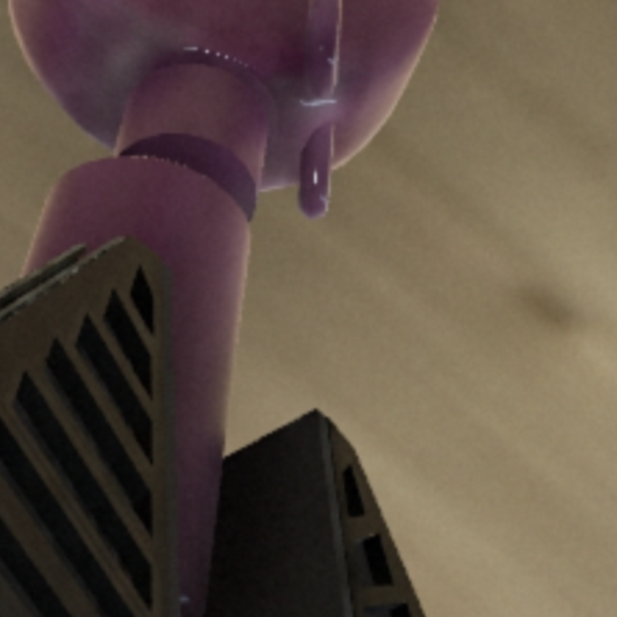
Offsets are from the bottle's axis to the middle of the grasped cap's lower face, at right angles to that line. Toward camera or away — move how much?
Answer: 2 mm away from the camera.

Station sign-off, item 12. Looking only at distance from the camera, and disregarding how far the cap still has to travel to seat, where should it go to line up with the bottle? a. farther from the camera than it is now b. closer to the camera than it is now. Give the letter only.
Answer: a

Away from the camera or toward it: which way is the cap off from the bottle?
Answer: toward

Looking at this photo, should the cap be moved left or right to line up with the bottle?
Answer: It should be moved right.

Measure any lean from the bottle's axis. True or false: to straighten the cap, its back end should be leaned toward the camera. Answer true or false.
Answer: true
